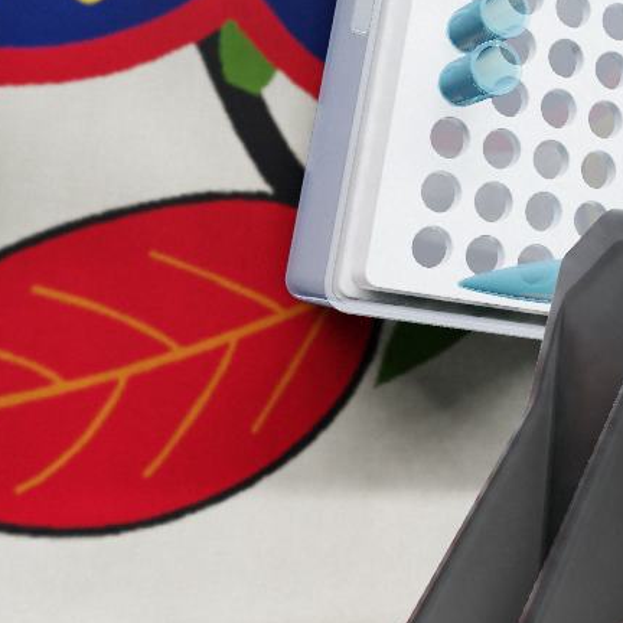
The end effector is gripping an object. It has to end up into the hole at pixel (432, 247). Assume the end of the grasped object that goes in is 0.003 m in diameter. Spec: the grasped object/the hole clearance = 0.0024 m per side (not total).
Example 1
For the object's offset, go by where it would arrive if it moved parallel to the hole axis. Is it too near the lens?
No

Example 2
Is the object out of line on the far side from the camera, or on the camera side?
On the far side from the camera, 4 mm.

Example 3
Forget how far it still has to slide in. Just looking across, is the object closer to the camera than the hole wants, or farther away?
farther away

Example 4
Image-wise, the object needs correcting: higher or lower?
Higher
